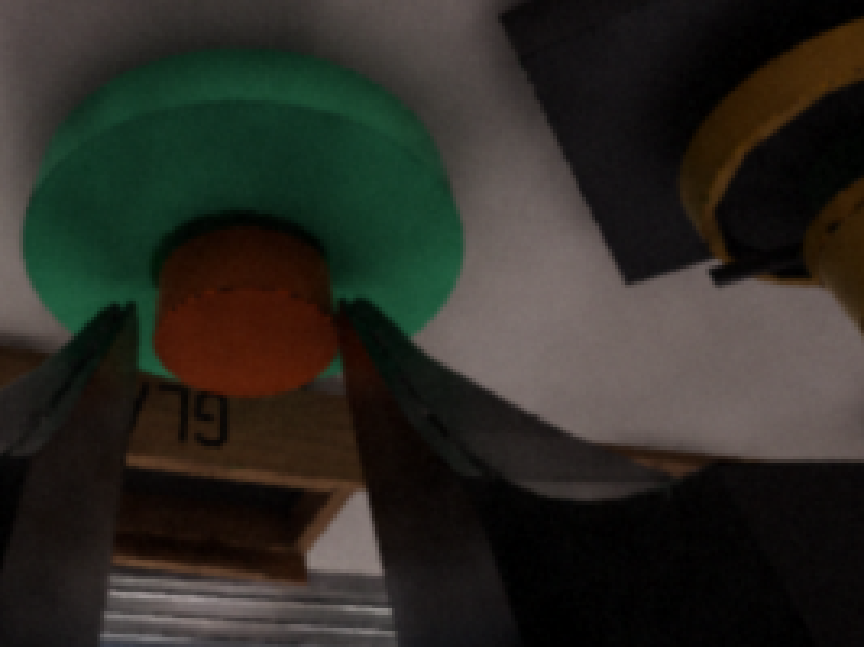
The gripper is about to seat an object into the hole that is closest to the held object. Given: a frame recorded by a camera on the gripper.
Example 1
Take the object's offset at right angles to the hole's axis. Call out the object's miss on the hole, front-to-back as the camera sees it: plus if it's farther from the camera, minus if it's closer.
+3.2 mm
